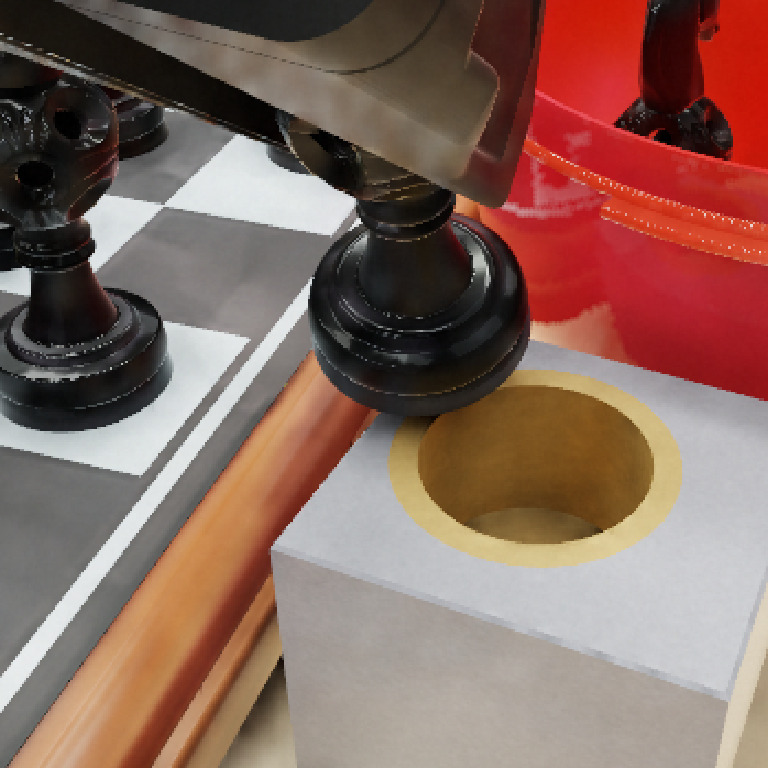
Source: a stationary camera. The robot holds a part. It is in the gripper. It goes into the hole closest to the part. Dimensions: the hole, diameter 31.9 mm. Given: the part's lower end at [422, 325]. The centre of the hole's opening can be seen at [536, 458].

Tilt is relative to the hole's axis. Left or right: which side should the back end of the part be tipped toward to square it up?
Right
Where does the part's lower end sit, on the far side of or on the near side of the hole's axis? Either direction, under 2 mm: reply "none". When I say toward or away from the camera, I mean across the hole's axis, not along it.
Far side
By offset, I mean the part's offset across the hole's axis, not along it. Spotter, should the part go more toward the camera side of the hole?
Yes
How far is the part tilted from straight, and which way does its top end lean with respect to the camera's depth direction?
17.8 degrees, top end toward the camera
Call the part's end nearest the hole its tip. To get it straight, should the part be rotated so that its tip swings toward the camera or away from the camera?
Toward the camera
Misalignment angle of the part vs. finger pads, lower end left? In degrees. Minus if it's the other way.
3.0
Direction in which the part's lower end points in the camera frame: [-0.01, 0.60, 0.80]
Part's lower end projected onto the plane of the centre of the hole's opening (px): [423, 375]
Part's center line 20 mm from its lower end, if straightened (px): [420, 202]
